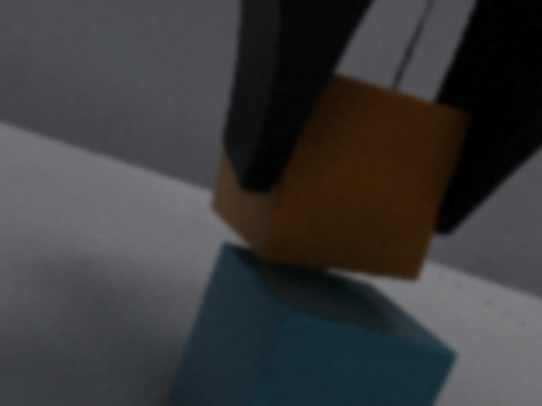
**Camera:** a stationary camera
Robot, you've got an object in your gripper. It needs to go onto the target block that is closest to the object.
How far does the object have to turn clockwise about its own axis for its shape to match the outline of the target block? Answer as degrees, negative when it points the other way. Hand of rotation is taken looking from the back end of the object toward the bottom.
1
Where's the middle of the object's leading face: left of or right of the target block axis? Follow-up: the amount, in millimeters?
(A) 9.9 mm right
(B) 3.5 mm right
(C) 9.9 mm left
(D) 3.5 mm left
C
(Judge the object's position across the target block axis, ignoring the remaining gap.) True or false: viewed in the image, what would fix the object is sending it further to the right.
True
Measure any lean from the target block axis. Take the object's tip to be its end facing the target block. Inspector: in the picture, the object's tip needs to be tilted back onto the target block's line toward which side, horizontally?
Left
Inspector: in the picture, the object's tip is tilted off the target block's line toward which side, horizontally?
Right
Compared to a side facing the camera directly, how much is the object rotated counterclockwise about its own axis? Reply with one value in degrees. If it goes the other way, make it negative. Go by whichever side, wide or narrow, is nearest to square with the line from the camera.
27
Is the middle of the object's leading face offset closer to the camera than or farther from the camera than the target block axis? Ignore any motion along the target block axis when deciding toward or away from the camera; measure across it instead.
Farther
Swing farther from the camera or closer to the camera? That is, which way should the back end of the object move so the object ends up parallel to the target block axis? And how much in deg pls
4° farther
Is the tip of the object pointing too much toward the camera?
No
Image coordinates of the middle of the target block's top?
(336, 293)
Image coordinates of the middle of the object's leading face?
(309, 244)
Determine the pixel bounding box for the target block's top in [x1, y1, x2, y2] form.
[221, 239, 462, 353]
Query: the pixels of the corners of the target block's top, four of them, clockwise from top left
(221, 239), (371, 282), (462, 353), (286, 309)
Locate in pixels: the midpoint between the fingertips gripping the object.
(337, 190)
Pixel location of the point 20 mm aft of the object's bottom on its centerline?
(331, 164)
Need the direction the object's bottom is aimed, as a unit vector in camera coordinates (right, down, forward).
[-0.27, 0.92, 0.28]
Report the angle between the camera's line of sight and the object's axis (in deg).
77
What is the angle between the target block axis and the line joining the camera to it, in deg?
78
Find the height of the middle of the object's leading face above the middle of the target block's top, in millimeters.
3.6
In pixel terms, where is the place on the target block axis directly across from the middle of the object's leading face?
(343, 278)
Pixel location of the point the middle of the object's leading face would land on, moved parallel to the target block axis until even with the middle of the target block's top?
(304, 257)
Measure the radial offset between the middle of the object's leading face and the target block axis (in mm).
26.9
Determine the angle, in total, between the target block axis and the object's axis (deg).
8
